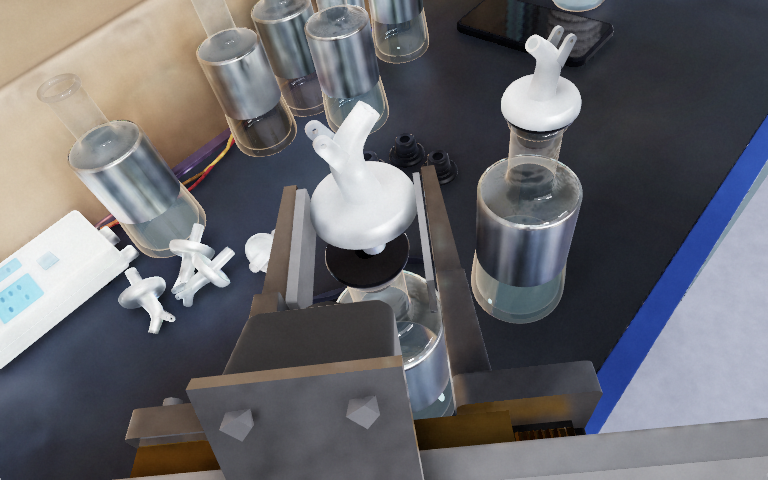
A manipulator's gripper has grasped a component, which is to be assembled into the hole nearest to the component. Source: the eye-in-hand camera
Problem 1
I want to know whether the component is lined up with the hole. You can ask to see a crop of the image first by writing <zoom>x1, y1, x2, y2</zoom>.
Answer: <zoom>310, 170, 460, 320</zoom>
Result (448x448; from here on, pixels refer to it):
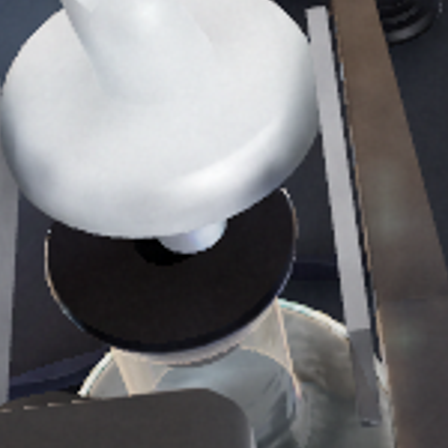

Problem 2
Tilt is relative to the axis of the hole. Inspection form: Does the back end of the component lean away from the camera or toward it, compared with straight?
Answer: The back end leans 4° away from the camera.

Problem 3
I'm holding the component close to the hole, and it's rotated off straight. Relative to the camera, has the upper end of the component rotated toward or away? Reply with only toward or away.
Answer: away

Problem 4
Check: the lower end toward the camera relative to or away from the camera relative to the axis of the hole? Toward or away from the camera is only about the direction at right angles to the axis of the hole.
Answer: toward

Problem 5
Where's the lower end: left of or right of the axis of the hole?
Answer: right

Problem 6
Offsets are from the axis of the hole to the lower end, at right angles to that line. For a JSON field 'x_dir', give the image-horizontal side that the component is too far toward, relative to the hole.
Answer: right
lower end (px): (191, 227)
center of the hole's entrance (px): (168, 236)
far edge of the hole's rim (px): (160, 208)
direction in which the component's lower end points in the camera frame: [0.15, 0.65, 0.74]
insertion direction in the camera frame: [0.15, 0.60, 0.79]
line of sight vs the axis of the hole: 38°
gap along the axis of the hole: 1.31 cm
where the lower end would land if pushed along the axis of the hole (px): (208, 289)
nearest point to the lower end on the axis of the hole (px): (149, 173)
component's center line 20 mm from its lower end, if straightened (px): (161, 118)
